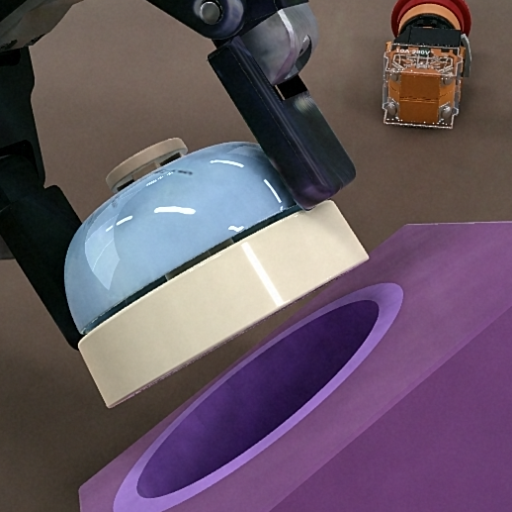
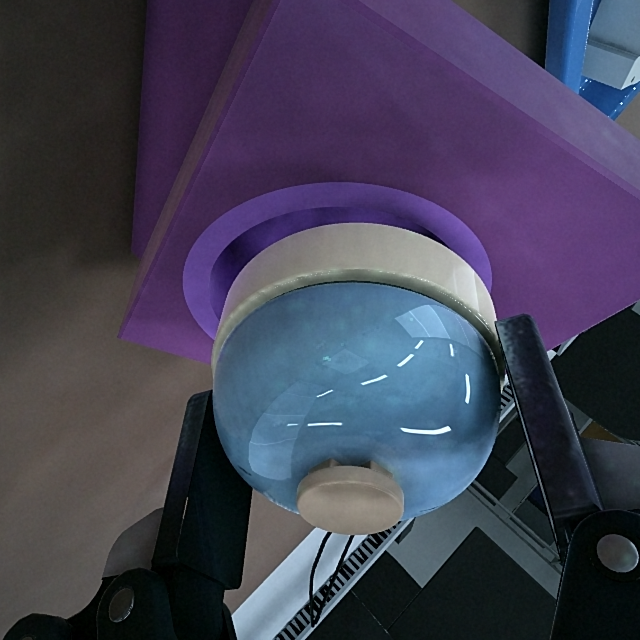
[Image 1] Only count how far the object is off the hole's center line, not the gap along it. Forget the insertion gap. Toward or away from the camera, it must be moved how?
Away from the camera

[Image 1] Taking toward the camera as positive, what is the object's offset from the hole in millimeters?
2.3 mm

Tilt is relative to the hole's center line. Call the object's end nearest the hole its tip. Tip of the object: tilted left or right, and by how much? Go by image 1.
Left by 8.1°

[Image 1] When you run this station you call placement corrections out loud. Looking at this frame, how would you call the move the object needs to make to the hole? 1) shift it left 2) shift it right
1

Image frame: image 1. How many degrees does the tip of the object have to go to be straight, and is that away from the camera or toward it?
10.3°, away from the camera

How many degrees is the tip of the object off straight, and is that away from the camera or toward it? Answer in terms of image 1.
10.3°, toward the camera

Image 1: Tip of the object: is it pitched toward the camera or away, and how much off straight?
Toward, 10.3°
